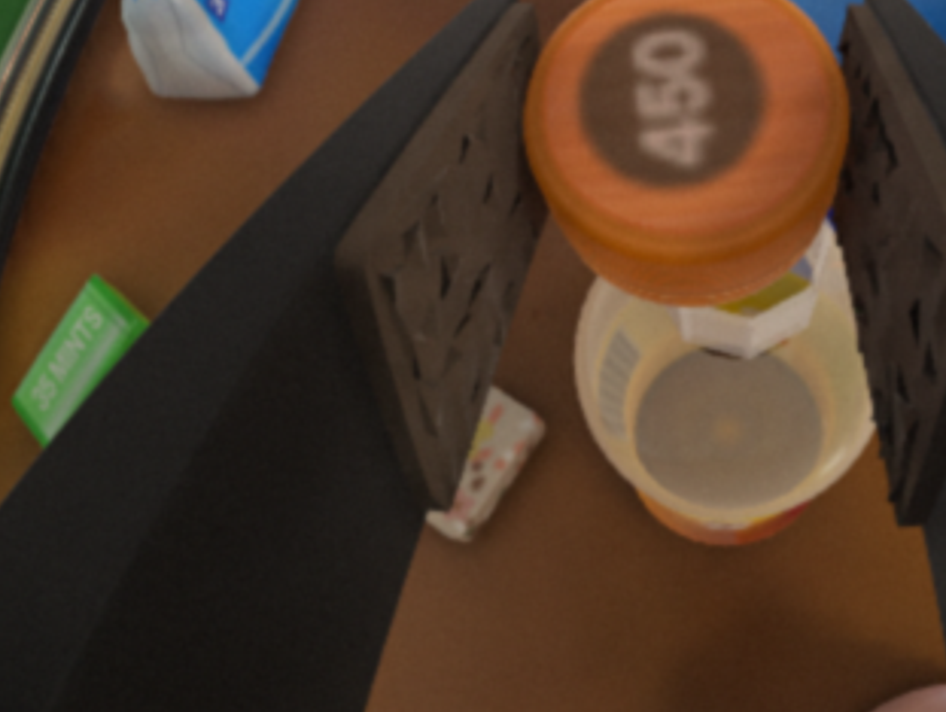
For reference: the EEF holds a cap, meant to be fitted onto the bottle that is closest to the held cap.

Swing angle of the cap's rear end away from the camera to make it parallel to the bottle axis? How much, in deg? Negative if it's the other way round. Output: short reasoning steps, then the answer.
Lower end at (691, 170)
10 mm back along its center line: (688, 134)
If it were straight, that would be at (688, 121)
The difference has a component of 12.3 px closer to the camera
At about 8.25 px/mm, that's 12.3 / 8.25 = 1.5 mm
Its rear end leans asin(1.5 / 10) = 9° that way, so its lower end points farther from the camera
Answer: 9
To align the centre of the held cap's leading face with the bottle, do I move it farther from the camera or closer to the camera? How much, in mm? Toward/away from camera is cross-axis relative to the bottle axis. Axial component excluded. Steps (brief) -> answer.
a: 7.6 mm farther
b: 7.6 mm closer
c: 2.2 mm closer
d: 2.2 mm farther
Lower end at (691, 170), bottle at (740, 239)
Gap along the axis ≈ 23.6 mm
Pushed straight on, it lands at (697, 253)
Its miss has a component of 14.1 px closer to the camera
Scale that way ≈ 6.48 px/mm
Offset = 14.1 / 6.48 = 2.2 mm
Answer: d
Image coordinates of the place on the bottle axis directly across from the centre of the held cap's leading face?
(745, 153)
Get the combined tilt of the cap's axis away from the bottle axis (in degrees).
9
